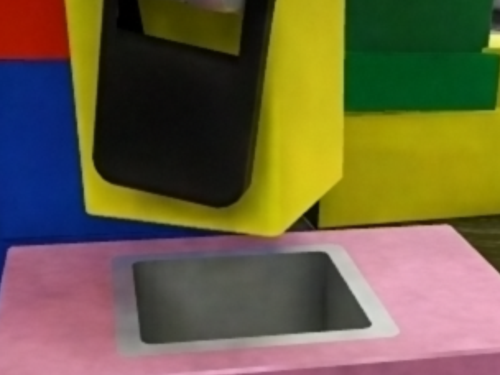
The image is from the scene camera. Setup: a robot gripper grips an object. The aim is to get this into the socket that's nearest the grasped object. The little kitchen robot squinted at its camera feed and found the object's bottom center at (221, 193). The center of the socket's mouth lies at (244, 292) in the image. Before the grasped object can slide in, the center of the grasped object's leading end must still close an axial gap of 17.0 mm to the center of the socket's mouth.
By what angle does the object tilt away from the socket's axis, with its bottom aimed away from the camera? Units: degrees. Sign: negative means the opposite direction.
+1
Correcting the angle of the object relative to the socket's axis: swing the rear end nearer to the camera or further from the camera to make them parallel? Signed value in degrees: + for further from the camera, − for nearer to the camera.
+1
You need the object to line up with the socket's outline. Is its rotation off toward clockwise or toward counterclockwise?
It's off toward clockwise.
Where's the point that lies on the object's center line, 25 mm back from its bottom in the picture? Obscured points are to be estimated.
(214, 34)
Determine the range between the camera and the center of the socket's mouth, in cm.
16.9 cm
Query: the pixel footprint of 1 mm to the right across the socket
6.0
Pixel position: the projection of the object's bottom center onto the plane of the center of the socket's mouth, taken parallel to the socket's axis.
(223, 292)
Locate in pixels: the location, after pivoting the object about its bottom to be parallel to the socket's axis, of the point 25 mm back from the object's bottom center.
(217, 33)
